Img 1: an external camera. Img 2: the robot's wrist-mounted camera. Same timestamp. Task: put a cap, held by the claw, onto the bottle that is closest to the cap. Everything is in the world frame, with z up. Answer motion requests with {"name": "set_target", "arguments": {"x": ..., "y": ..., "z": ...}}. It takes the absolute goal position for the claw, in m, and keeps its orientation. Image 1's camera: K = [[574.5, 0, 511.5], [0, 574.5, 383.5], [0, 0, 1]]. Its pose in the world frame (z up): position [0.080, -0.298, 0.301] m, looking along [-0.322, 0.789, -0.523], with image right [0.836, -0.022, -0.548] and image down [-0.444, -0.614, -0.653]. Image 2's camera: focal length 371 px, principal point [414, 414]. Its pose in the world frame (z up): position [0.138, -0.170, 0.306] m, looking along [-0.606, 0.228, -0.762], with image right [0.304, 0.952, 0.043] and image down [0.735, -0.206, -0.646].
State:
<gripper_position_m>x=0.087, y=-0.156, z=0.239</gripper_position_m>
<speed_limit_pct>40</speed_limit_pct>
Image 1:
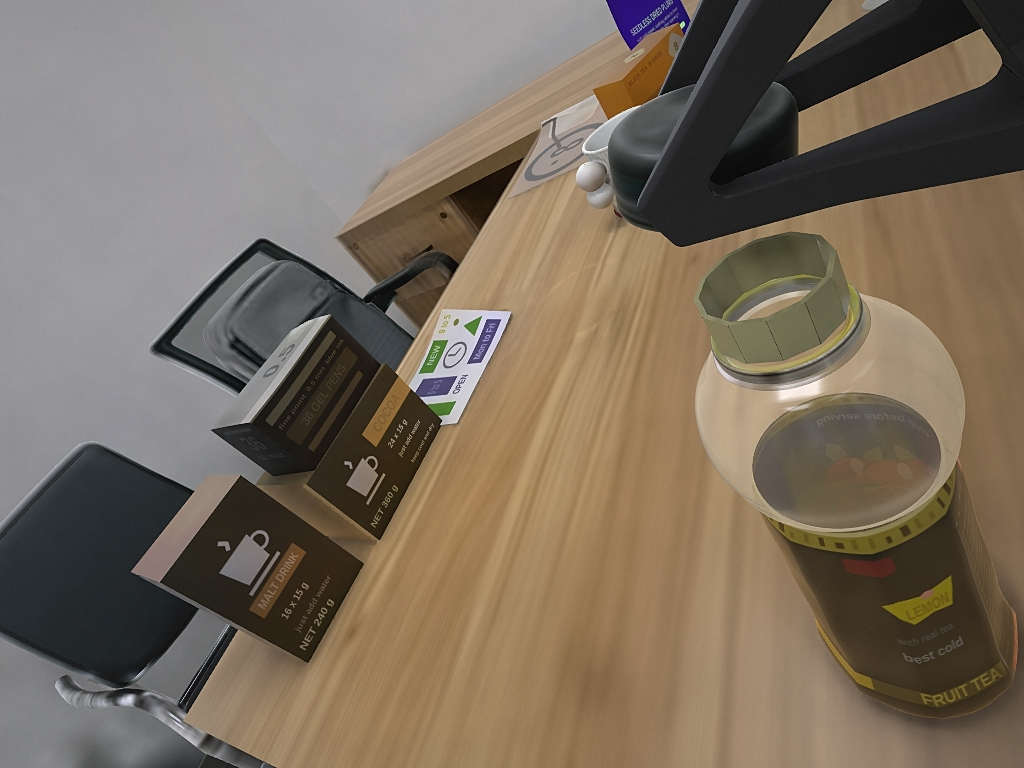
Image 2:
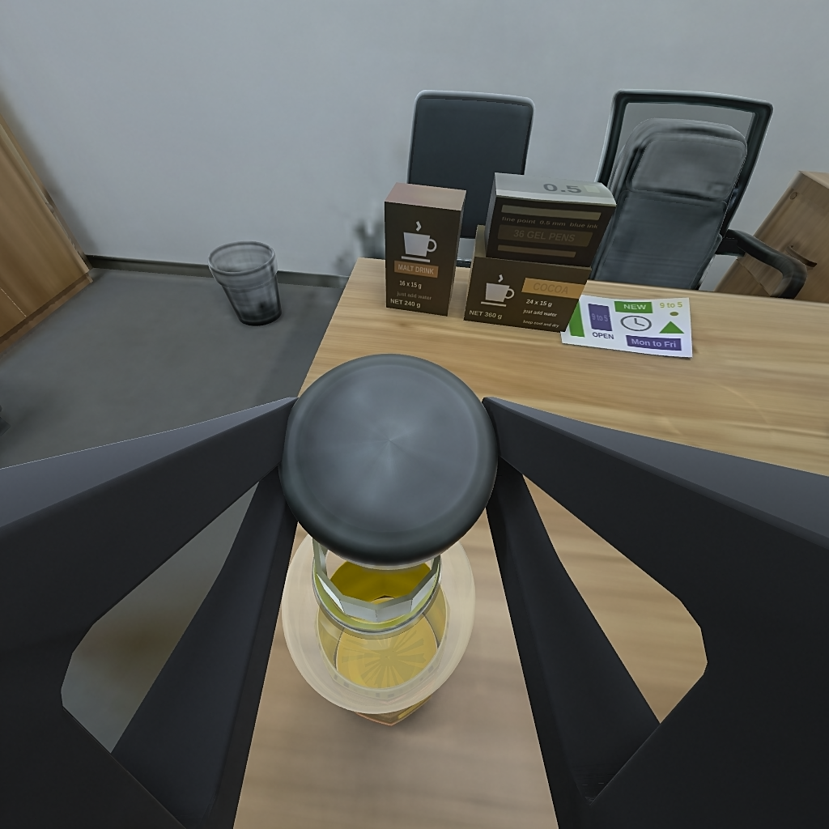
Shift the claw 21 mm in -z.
{"name": "set_target", "arguments": {"x": 0.087, "y": -0.156, "z": 0.218}}
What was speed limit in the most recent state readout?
40%
